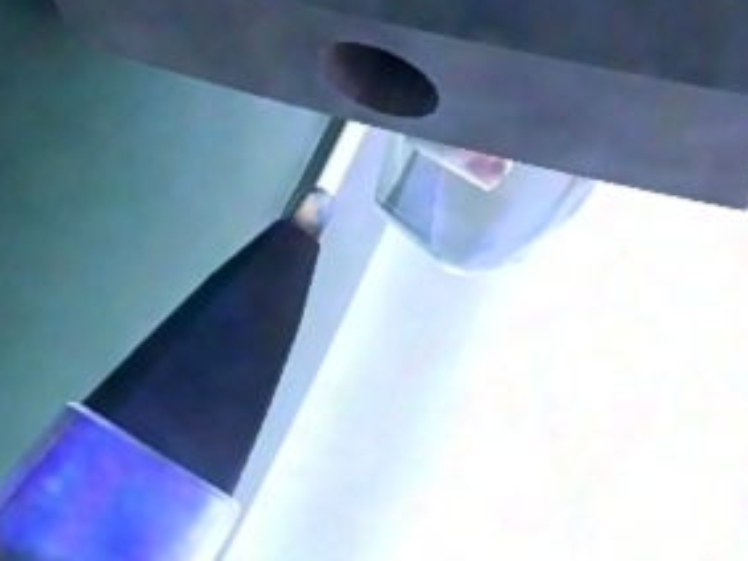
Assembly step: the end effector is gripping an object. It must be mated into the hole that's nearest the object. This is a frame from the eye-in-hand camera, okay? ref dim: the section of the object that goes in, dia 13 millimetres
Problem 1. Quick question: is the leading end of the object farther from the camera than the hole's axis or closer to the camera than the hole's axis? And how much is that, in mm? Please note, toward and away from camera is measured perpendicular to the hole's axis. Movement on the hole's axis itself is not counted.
farther, 2.6 mm
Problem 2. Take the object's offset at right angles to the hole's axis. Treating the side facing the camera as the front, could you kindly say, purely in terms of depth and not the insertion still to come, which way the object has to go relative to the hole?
Toward the front
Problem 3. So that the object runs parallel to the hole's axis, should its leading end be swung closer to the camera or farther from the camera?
farther
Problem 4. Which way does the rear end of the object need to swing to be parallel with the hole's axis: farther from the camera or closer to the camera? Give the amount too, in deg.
closer, 3°
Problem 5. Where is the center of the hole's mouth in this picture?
(378, 81)
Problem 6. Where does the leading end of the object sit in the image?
(323, 192)
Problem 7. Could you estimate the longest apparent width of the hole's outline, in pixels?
130 px
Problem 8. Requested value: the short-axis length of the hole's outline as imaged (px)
59 px
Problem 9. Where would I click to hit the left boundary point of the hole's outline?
(318, 54)
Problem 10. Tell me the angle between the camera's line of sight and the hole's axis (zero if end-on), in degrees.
63°
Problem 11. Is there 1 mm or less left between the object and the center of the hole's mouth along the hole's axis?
no
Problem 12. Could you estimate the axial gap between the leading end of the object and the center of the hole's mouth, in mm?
13.6 mm
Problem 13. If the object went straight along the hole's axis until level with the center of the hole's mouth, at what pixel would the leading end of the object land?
(371, 90)
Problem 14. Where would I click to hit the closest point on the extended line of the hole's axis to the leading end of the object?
(329, 185)
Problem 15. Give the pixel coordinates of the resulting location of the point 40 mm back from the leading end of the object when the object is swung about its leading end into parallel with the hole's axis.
(152, 531)
